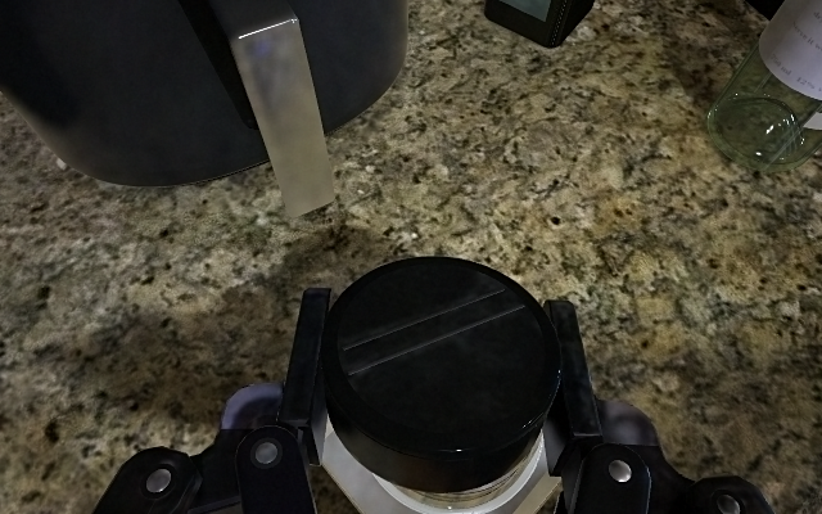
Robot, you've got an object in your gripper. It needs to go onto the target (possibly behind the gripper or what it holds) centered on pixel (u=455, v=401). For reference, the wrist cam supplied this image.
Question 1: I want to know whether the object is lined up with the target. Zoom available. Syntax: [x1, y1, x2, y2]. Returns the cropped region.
[130, 64, 580, 514]
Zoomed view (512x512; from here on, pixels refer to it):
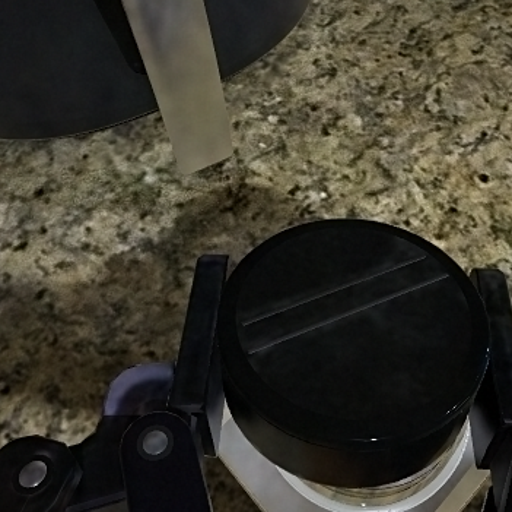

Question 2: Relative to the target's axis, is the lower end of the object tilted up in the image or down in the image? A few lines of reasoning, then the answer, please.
Lower end at [346, 364]
10 mm back along its center line: [350, 338]
If it were straight, that would be at [349, 351]
The difference has a component of 14.0 px up in the image
At about 4.7 px/mm, that's 14.0 / 4.7 = 3.0 mm
Its top leans asin(3.0 / 10) = 17° that way, so its lower end points down in the image
Answer: Down

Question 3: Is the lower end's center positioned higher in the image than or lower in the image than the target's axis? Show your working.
Lower end at [346, 364], target at [369, 383]
Gap along the axis ≈ 12.4 mm
Pushed straight on, it lands at [344, 378]
Its miss has a component of 5.0 px up in the image
Scale that way ≈ 4.23 px/mm
Offset = 5.0 / 4.23 = 1.2 mm
Answer: Higher

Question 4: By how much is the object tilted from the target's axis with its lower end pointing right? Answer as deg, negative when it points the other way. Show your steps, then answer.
Lower end at [346, 364]
10 mm back along its center line: [350, 338]
If it were straight, that would be at [349, 351]
The difference has a component of 1.1 px right
At about 4.8 px/mm, that's 1.1 / 4.8 = 0.2 mm
Its top leans asin(0.2 / 10) = 1° that way, so its lower end points left
Answer: -1
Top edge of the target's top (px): [365, 287]
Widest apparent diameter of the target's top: 212 px
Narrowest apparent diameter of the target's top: 201 px
